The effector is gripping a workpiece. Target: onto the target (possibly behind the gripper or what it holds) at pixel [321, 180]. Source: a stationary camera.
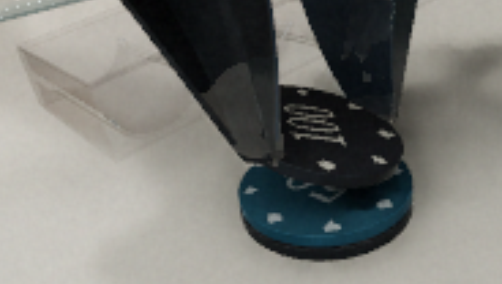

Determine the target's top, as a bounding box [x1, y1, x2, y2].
[238, 137, 412, 236]

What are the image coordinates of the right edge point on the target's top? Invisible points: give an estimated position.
(411, 171)

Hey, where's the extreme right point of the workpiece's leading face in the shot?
(397, 151)

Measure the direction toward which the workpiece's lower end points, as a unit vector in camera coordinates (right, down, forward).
[-0.12, 0.86, 0.50]

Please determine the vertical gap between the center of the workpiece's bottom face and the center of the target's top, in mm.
11.4

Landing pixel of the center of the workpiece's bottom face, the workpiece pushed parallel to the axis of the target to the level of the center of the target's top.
(316, 178)

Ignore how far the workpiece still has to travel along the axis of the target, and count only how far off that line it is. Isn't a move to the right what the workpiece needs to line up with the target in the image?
Yes

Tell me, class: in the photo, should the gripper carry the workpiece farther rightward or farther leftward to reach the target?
It should carry it farther rightward.

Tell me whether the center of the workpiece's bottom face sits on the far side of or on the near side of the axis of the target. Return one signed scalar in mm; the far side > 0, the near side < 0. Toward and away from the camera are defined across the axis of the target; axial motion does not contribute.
+1.2

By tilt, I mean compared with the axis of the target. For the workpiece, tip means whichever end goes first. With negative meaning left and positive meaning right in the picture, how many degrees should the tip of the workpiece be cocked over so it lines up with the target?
20.4°
